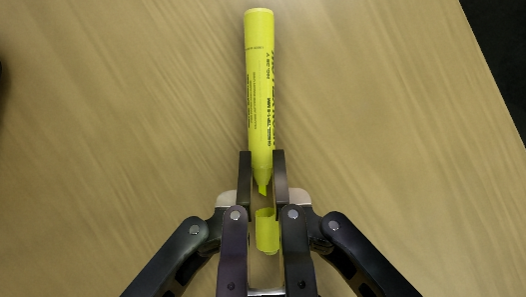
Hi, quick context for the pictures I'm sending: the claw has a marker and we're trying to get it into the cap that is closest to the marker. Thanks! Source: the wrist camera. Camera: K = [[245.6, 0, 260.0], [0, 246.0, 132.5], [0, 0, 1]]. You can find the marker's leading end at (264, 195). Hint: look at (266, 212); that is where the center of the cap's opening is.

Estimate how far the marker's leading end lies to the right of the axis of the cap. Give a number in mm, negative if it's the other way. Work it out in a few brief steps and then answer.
Leading end at (264, 195), cap at (266, 212)
Gap along the axis ≈ 12.2 mm
Pushed straight in, it lands at (266, 213)
Its miss has a component of 0.3 px to the right
Scale that way ≈ 1.52 px/mm
Offset = 0.3 / 1.52 = 0.2 mm
Answer: 0.2
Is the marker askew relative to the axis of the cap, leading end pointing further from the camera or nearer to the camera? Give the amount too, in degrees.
0 deg
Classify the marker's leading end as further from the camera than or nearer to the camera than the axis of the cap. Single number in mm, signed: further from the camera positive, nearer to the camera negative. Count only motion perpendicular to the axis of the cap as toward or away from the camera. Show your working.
Leading end at (264, 195), cap at (266, 212)
Gap along the axis ≈ 12.2 mm
Pushed straight in, it lands at (266, 213)
Its miss has a component of 1.2 px nearer to the camera
Scale that way ≈ 0.67 px/mm
Offset = 1.2 / 0.67 = 1.8 mm
Answer: -1.8
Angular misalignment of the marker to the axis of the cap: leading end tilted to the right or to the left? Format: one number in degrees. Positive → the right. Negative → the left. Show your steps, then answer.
Leading end at (264, 195)
50 mm back along its center line: (262, 118)
If it were straight, that would be at (254, 119)
The difference has a component of 8.1 px to the right
At about 1.6 px/mm, that's 8.1 / 1.6 = 5.1 mm
Its rear end leans asin(5.1 / 50) = 6° that way, so its leading end points to the left
Answer: -6
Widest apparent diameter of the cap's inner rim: 20 px
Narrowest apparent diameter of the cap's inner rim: 9 px
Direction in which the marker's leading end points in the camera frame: [0.02, 0.99, 0.12]
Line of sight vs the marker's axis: 69 deg
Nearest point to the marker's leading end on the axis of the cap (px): (263, 194)
